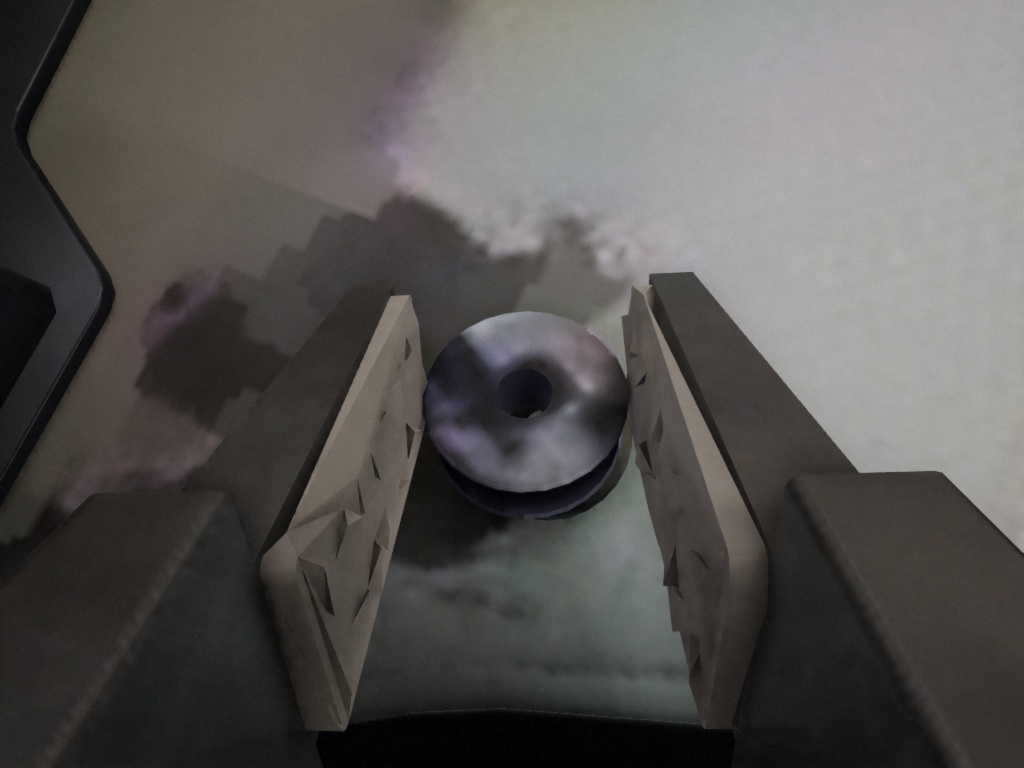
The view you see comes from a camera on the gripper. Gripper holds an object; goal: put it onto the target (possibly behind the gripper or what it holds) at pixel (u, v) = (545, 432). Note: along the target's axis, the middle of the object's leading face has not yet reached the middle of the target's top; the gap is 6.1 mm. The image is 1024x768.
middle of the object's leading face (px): (527, 430)
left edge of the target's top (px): (459, 432)
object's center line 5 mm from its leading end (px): (526, 410)
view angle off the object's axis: 26°
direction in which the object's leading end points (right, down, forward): [0.06, 0.50, 0.86]
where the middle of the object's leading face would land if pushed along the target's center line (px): (529, 436)
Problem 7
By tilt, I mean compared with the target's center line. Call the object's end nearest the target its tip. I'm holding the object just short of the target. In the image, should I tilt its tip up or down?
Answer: Up
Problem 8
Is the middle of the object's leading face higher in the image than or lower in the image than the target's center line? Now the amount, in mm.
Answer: lower, 0.5 mm
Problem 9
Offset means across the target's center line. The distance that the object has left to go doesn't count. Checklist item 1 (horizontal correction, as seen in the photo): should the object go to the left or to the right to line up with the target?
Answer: Right
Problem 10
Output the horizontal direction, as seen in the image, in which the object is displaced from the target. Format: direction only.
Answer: left
